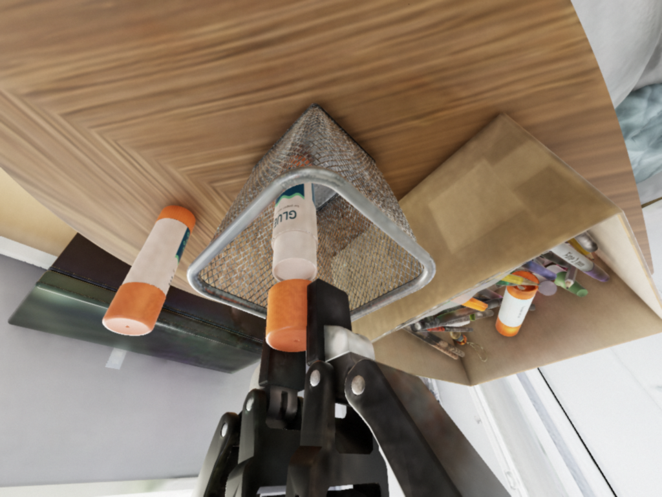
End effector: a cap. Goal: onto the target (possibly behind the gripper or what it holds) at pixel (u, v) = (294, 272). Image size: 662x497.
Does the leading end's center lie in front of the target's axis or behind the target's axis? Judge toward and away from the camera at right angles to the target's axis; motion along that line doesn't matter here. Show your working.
Leading end at (296, 294), target at (294, 272)
Gap along the axis ≈ 12.3 mm
Pushed straight on, it lands at (296, 274)
Its miss has a component of 2.5 px away from the viewer
Scale that way ≈ 1.13 px/mm
Offset = 2.5 / 1.13 = 2.2 mm
Answer: Behind

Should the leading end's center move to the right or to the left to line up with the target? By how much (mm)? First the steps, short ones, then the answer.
Leading end at (296, 294), target at (294, 272)
Gap along the axis ≈ 12.3 mm
Pushed straight on, it lands at (296, 274)
Its miss has a component of 1.5 px to the right
Scale that way ≈ 1.88 px/mm
Offset = 1.5 / 1.88 = 0.8 mm
Answer: 0.8 mm left
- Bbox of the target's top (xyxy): [272, 257, 317, 285]
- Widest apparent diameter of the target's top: 45 px
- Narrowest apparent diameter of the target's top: 27 px
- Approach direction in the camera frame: [-0.08, -0.74, 0.67]
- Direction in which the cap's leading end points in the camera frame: [-0.09, -0.74, 0.66]
